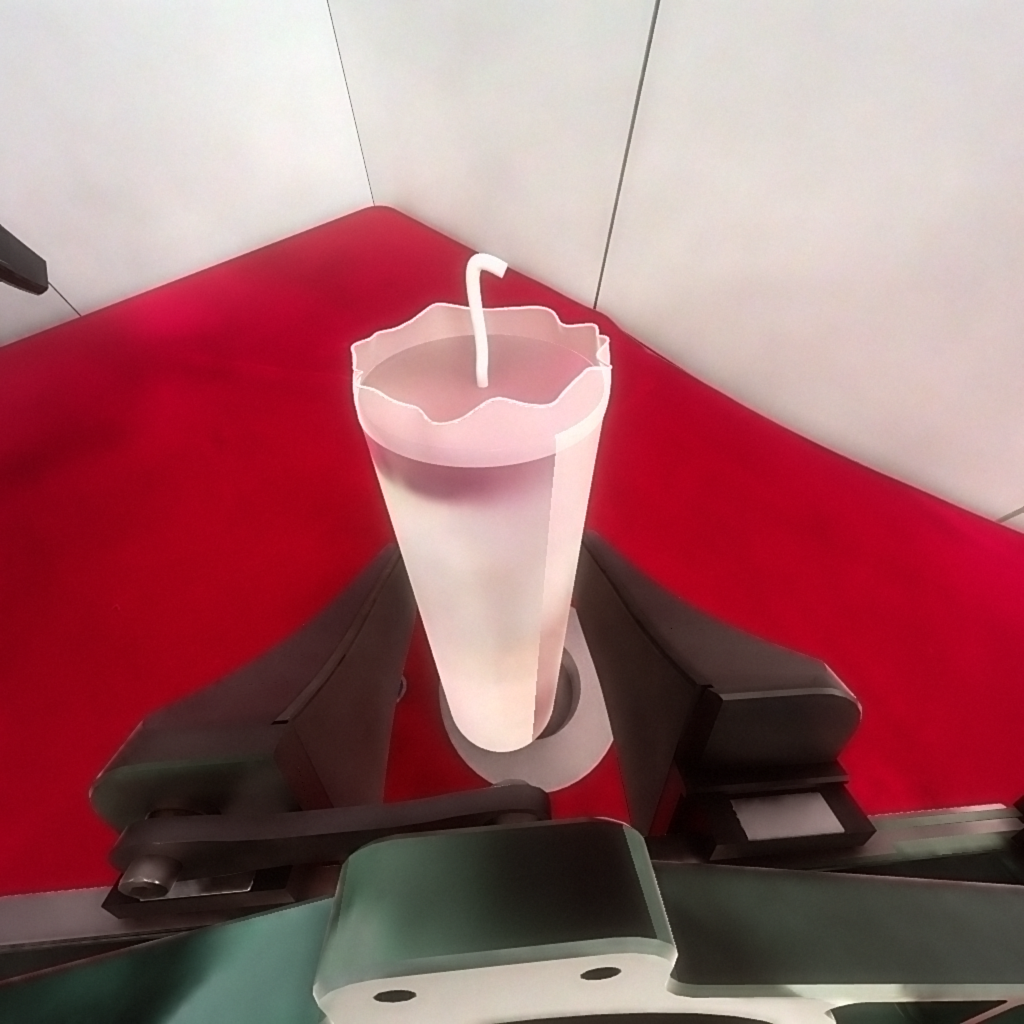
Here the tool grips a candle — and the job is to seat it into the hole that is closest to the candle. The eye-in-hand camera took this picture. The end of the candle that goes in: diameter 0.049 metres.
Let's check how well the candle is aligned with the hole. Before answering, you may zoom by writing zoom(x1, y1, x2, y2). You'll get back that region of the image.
zoom(230, 320, 810, 900)
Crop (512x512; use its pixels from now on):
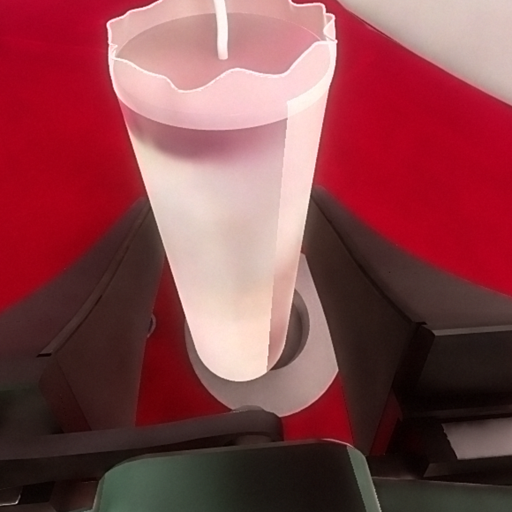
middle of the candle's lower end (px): (239, 330)
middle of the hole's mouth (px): (265, 319)
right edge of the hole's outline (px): (309, 319)
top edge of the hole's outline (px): (264, 274)
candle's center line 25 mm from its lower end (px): (238, 309)
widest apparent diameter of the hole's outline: 96 px
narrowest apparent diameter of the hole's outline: 87 px
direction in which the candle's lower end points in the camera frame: [0.00, 0.72, 0.70]
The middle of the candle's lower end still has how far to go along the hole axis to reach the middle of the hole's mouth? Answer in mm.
Hard to tell from nearly end-on: probably 0 to 18 mm. A side view would help.
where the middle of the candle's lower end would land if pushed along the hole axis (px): (239, 332)
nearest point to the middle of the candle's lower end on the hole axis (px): (266, 317)
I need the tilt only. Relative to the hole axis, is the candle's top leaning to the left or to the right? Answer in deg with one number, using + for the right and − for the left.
-1
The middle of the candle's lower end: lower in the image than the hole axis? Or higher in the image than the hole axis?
lower
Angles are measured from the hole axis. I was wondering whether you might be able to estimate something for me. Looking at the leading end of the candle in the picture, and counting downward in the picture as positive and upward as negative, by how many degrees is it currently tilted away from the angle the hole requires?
+14°
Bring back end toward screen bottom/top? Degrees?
Toward screen bottom, 14°
